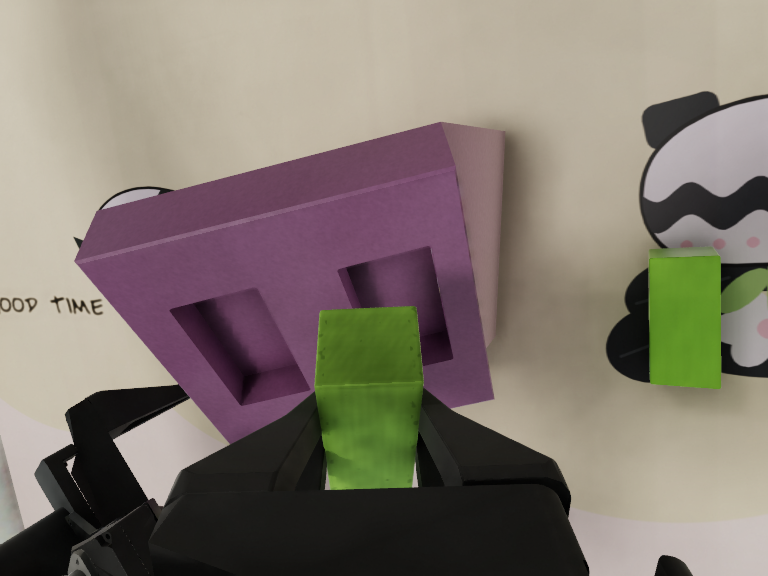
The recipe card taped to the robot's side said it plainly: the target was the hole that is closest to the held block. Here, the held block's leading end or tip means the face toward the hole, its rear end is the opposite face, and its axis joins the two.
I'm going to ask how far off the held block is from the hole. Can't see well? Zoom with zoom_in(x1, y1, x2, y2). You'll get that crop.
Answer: zoom_in(180, 146, 610, 576)
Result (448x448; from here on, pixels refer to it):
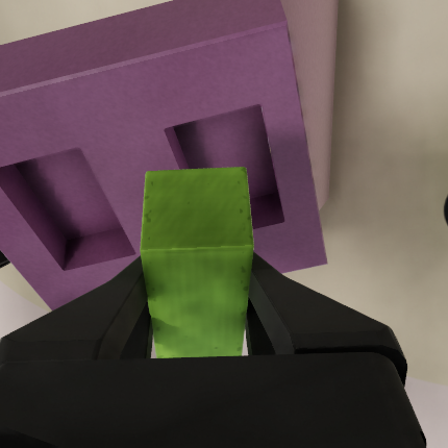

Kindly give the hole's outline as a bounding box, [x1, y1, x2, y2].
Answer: [162, 103, 288, 239]

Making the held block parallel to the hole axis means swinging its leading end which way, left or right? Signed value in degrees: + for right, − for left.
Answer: -4

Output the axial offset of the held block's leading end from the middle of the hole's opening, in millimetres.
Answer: 35.2 mm

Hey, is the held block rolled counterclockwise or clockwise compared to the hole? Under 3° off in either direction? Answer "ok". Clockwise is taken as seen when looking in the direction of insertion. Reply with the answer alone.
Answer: clockwise

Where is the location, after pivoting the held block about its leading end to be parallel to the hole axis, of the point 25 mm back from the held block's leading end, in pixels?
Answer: (204, 302)

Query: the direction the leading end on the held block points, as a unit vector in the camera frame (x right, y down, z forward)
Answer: [-0.03, -0.70, 0.71]

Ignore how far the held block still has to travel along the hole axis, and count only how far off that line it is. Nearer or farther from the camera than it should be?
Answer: nearer

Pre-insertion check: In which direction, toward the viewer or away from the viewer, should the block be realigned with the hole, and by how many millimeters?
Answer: Away from the viewer, 15.9 mm

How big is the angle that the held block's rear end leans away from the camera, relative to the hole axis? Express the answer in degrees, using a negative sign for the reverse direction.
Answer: 0

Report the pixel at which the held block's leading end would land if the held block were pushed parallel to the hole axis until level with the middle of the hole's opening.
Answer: (190, 154)

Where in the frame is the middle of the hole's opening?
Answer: (231, 179)

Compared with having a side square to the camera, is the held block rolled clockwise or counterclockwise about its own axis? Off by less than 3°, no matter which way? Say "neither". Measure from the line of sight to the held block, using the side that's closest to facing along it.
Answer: neither

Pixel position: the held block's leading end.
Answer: (198, 232)
